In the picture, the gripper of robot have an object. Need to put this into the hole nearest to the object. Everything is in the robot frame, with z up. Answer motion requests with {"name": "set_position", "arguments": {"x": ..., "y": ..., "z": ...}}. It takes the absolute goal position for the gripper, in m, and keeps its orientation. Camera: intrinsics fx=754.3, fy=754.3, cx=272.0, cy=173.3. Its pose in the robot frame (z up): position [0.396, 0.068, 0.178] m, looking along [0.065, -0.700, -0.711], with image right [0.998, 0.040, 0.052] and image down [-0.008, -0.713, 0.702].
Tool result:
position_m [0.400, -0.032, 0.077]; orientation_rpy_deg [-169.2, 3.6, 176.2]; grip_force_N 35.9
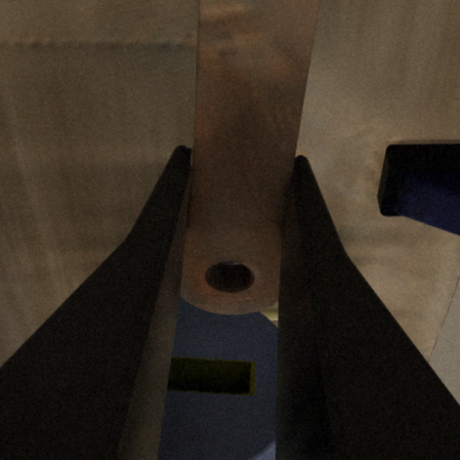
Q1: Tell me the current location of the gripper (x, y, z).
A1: [0.400, -0.032, 0.077]

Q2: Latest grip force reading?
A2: 35.9 N
